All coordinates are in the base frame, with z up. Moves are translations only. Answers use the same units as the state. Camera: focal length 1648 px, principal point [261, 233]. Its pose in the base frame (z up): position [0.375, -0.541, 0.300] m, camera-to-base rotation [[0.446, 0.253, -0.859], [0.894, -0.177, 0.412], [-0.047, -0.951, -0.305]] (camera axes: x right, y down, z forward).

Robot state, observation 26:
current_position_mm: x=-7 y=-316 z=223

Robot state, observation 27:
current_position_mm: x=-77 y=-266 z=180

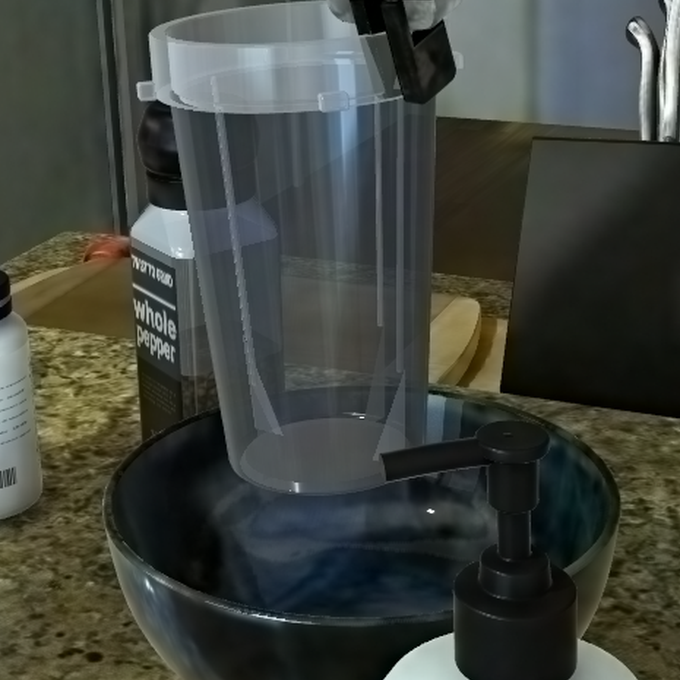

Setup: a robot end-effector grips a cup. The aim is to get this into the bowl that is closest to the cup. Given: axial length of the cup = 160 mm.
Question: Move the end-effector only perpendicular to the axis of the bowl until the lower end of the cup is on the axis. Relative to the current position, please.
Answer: x=21 y=0 z=0
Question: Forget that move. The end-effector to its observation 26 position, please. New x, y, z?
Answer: x=-7 y=-316 z=223
